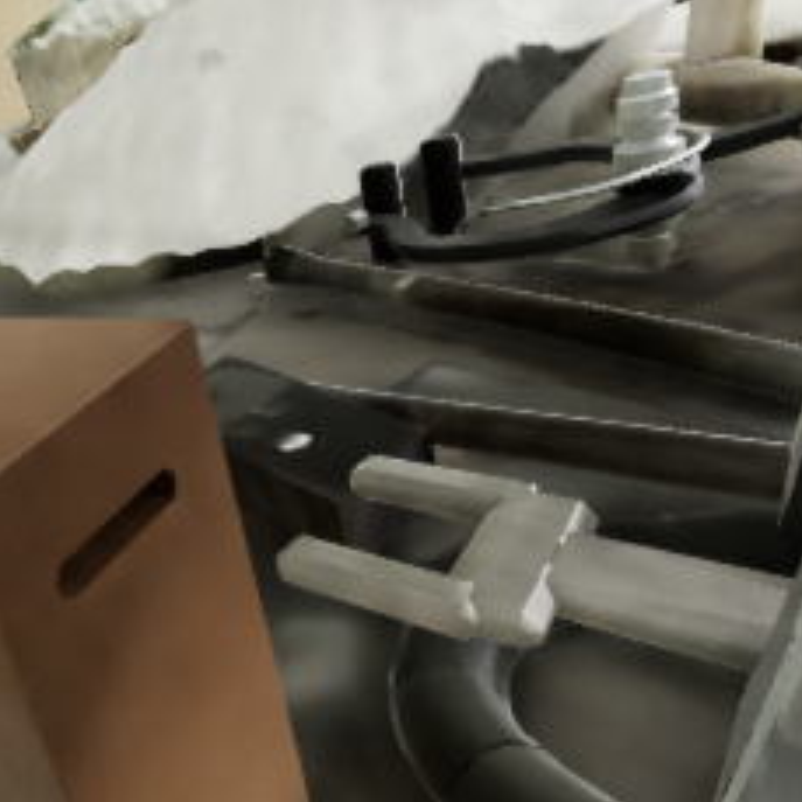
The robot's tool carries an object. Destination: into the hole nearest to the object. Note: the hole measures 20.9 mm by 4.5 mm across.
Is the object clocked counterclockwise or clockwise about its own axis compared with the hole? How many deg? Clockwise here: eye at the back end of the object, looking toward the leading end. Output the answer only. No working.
Clockwise, 3°
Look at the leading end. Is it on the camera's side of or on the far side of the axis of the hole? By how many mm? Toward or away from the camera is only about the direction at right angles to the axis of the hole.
Far side, 6.6 mm
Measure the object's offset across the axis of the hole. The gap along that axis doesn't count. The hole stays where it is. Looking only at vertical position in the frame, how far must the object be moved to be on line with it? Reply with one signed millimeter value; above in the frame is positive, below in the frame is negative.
-6.5 mm
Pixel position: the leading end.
[321, 512]
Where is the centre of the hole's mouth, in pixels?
[121, 530]
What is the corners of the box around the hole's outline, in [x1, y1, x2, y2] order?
[57, 467, 175, 599]
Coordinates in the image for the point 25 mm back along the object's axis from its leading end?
[667, 598]
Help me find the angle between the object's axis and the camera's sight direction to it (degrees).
67°
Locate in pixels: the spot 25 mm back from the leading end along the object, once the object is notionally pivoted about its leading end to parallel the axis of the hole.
[668, 583]
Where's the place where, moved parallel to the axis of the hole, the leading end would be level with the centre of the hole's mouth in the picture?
[168, 481]
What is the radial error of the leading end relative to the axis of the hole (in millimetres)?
9.2 mm
